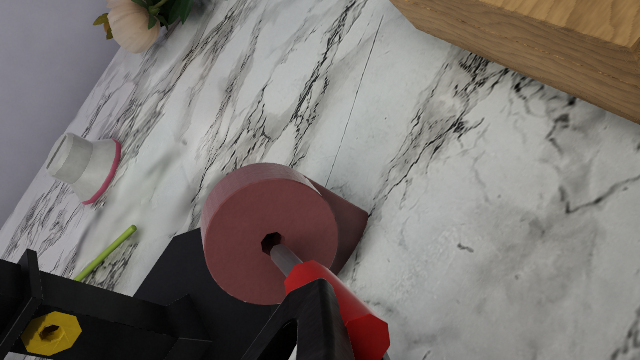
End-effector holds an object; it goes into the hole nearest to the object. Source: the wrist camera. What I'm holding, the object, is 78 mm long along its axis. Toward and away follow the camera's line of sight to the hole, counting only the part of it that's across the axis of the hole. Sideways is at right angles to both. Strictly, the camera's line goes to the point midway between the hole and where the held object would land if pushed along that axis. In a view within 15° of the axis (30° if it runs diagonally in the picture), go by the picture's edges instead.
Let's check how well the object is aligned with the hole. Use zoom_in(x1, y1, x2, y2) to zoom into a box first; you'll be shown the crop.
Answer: zoom_in(220, 200, 320, 300)
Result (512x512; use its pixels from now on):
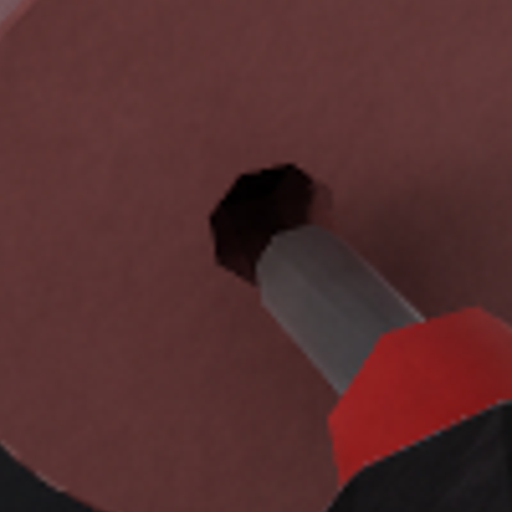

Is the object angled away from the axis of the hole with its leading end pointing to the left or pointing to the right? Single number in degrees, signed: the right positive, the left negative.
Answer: -7

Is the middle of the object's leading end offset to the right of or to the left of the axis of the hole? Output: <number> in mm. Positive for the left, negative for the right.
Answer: +0.1

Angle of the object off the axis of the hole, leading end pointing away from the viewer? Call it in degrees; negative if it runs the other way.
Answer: +2

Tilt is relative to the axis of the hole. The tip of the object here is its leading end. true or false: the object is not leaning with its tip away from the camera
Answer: false

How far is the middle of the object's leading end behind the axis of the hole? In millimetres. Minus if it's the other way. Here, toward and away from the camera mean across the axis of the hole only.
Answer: -0.5

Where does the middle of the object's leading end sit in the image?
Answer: (285, 251)

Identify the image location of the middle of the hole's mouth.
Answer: (275, 226)

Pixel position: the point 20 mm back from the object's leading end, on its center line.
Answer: (368, 341)

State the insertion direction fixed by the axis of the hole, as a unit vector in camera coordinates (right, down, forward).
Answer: [-0.26, -0.27, 0.93]

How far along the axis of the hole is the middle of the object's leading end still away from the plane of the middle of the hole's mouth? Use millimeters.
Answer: 6.0 mm

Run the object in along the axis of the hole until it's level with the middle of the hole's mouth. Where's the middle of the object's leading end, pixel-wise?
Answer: (271, 221)
